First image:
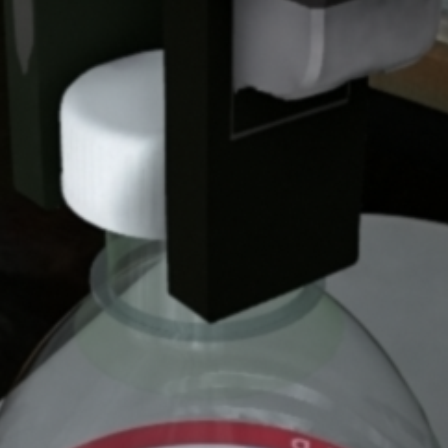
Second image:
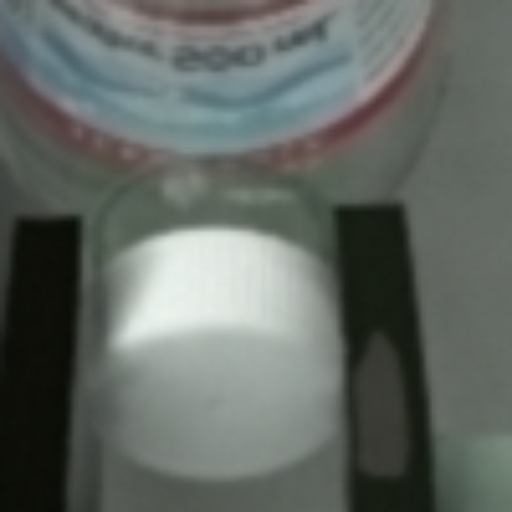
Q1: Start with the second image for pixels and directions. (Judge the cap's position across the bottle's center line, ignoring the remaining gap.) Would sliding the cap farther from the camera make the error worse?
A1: No
